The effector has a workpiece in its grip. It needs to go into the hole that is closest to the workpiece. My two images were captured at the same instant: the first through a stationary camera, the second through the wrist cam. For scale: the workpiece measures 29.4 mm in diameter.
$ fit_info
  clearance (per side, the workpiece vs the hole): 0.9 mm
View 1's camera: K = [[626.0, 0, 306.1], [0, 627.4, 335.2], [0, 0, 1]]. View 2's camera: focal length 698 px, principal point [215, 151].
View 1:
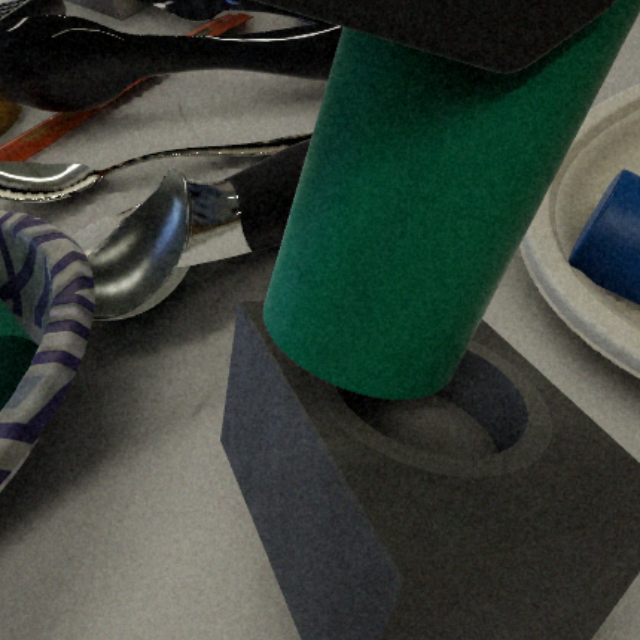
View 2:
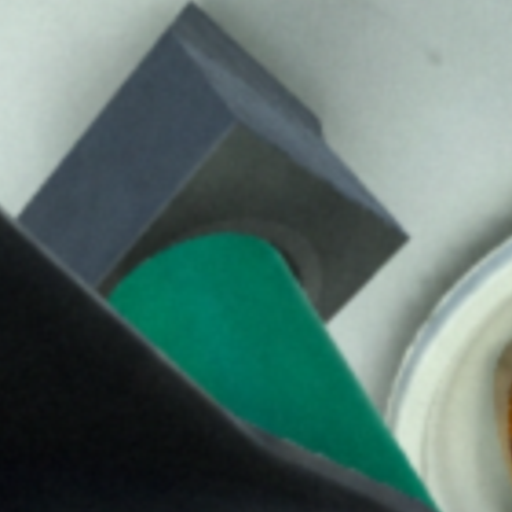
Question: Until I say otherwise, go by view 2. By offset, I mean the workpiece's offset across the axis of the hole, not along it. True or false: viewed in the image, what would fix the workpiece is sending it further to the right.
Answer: True
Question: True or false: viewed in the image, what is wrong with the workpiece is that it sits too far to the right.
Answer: False
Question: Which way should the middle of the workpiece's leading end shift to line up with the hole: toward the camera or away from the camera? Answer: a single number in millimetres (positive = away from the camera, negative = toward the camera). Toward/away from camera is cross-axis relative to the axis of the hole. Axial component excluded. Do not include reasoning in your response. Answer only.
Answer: +13.1
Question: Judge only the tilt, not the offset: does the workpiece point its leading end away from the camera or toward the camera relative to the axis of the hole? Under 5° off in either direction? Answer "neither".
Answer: toward
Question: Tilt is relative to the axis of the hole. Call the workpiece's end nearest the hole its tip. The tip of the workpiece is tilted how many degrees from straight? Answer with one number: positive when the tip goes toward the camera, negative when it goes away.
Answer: +6.2°
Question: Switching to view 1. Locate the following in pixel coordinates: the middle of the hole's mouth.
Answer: [429, 386]
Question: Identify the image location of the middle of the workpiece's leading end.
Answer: [358, 335]
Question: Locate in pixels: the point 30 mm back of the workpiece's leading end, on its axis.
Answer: [436, 137]
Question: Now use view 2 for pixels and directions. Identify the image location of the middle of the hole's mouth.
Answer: [217, 312]
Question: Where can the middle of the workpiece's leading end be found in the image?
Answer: [194, 307]
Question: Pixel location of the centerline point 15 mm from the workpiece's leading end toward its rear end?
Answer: [234, 394]
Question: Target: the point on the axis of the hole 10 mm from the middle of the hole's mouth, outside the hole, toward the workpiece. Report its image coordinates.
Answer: [239, 357]
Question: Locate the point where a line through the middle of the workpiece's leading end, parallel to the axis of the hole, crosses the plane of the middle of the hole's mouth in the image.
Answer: [177, 269]
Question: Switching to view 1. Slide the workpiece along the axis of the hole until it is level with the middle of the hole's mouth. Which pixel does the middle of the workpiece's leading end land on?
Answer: [347, 379]
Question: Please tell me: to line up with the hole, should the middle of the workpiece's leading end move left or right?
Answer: right
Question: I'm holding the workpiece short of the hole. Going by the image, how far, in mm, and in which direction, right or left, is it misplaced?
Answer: 12.5 mm, left
